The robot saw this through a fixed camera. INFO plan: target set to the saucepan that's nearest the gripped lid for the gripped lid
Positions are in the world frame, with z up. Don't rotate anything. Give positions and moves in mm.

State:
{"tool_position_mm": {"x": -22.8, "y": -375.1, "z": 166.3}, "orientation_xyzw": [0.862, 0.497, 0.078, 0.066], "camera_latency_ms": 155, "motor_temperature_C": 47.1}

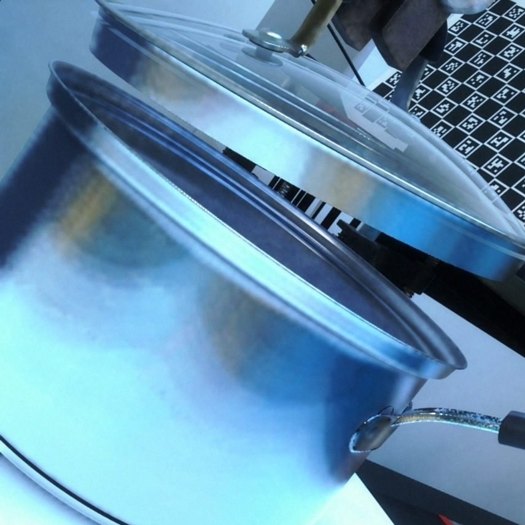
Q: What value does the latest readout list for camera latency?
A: 155 ms
